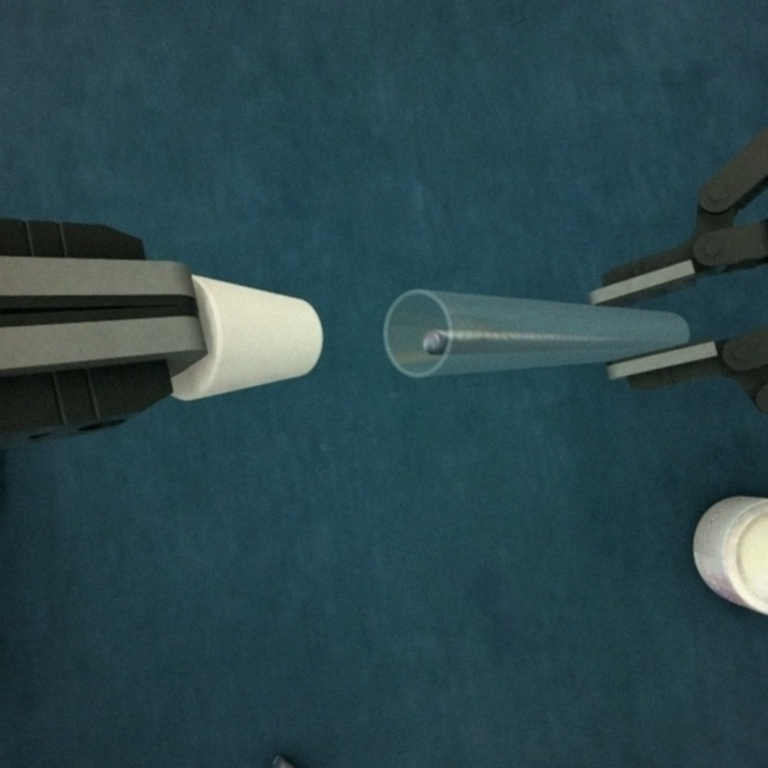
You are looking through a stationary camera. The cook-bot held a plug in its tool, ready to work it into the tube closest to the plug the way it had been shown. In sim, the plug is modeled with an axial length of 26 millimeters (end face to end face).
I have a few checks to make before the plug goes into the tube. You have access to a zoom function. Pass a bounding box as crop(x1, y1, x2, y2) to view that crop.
crop(120, 160, 540, 580)
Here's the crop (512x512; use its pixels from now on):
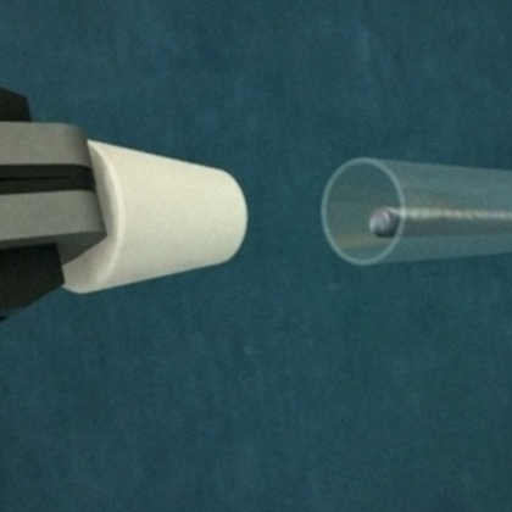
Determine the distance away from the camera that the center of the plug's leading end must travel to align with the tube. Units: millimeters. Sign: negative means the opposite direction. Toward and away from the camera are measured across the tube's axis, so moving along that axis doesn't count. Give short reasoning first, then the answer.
Leading end at (216, 216), tube at (360, 211)
Gap along the axis ≈ 35.3 mm
Pushed straight in, it lands at (352, 215)
Its miss has a component of 7.7 px away from the camera
Scale that way ≈ 3.98 px/mm
Offset = 7.7 / 3.98 = 1.9 mm
Final answer: -1.9
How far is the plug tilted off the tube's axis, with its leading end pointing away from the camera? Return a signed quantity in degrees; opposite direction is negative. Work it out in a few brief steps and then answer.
If it were straight, the plug would be seen about 49° from end-on
It's seen about 48° from end-on
Its back end leans 49 - 48 = 1° towards the camera, so its leading end points away from the camera
Final answer: 1
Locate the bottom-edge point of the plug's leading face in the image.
(217, 263)
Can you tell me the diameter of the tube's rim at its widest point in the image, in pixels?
94 px
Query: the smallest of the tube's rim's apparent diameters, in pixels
74 px
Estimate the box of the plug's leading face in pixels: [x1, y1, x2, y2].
[185, 169, 249, 263]
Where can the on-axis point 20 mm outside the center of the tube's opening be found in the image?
(290, 211)
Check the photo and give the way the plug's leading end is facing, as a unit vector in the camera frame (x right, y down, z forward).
[0.64, -0.06, 0.77]
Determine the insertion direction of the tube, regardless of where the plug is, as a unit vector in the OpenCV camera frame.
[0.66, -0.06, 0.75]
